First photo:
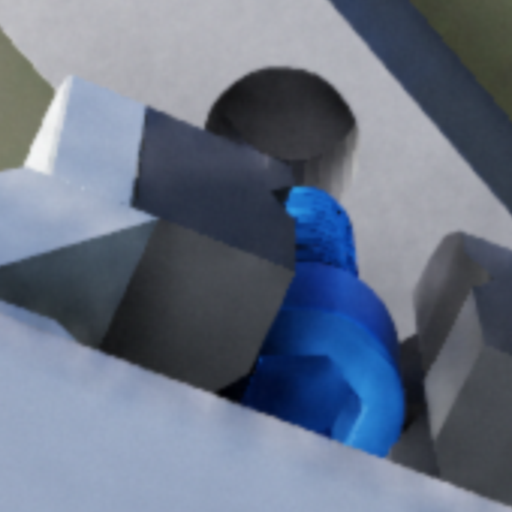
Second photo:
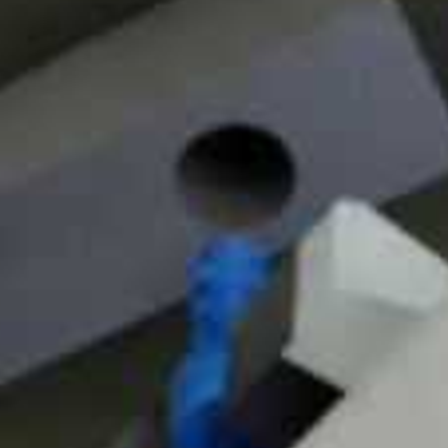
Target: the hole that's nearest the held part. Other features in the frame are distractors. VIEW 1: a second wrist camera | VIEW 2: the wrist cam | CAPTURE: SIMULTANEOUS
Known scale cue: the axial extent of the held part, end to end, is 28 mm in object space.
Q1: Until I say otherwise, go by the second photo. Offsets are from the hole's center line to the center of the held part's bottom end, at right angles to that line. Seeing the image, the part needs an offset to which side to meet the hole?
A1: The right
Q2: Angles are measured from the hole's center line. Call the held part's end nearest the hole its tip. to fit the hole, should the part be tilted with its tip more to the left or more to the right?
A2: left
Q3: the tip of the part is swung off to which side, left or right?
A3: right
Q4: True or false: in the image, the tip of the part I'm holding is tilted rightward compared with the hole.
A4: True
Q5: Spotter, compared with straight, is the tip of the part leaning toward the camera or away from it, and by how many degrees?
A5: Toward the camera, 3°
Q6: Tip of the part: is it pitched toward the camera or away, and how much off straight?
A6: Toward, 3°
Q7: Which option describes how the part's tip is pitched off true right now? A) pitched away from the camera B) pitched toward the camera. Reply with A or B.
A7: B
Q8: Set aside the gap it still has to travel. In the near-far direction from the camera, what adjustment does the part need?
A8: Move it nearer the camera.
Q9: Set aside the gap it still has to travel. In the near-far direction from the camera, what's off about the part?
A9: It's too far from the camera.
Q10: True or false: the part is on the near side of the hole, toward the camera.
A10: False
